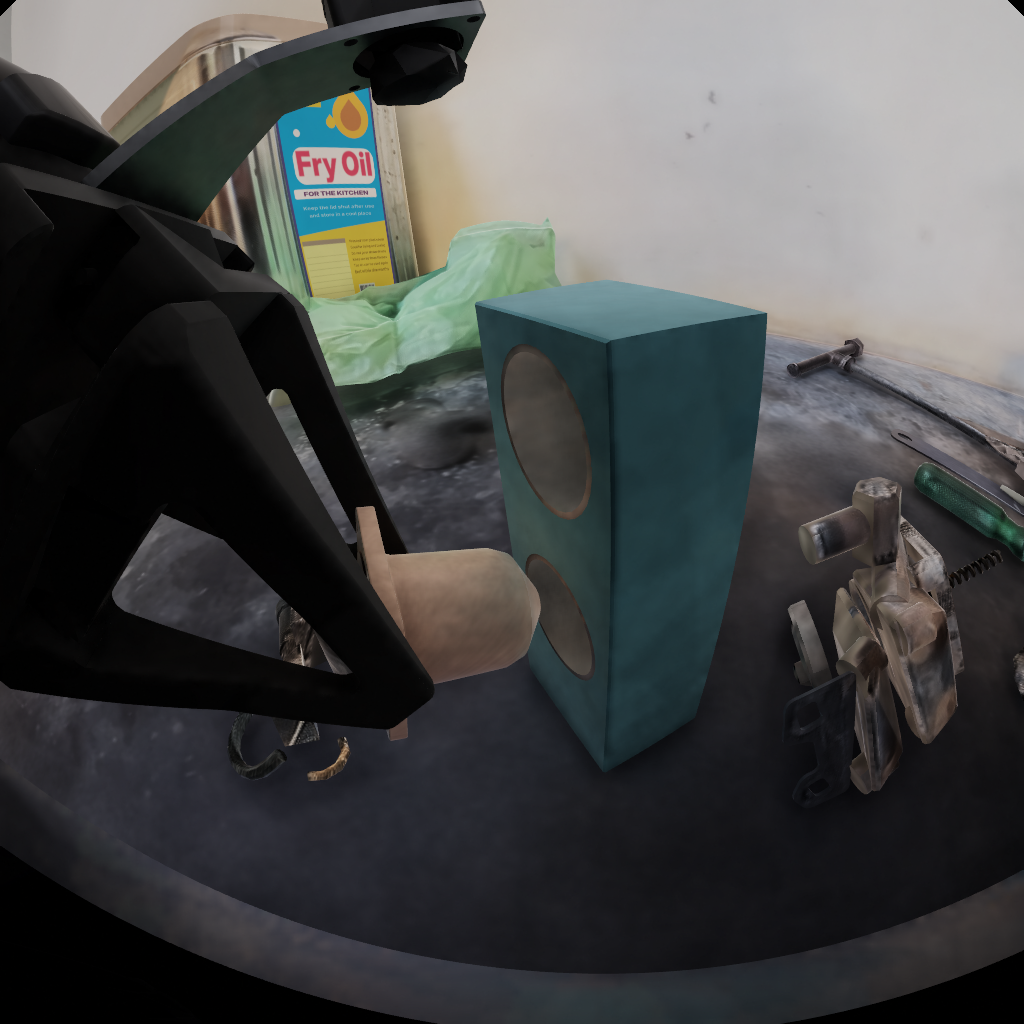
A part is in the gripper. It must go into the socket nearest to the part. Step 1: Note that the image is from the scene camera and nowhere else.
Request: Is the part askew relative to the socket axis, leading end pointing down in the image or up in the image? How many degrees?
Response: down, 13 degrees
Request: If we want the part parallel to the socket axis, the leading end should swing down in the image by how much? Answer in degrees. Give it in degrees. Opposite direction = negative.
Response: -13
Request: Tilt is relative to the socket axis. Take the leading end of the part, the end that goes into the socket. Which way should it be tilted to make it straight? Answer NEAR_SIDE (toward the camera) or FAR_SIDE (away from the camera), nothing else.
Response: NEAR_SIDE
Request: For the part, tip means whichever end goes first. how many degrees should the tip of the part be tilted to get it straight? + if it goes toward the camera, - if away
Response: +8°
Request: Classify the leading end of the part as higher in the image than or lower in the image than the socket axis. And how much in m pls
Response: higher, 0.0066 m
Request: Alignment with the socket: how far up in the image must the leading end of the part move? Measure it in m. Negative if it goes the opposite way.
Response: -0.0066
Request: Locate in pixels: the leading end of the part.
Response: [533, 601]
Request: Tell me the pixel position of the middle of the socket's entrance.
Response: [557, 618]
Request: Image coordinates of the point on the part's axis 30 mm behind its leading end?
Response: [418, 619]
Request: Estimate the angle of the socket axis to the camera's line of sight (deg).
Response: 72 degrees
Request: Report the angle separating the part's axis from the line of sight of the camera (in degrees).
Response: 67 degrees
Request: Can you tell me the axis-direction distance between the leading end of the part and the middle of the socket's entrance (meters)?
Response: 0.0042 m
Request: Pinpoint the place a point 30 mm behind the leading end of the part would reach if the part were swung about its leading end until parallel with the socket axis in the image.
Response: [425, 646]
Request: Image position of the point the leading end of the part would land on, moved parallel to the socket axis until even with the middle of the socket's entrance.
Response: [547, 595]
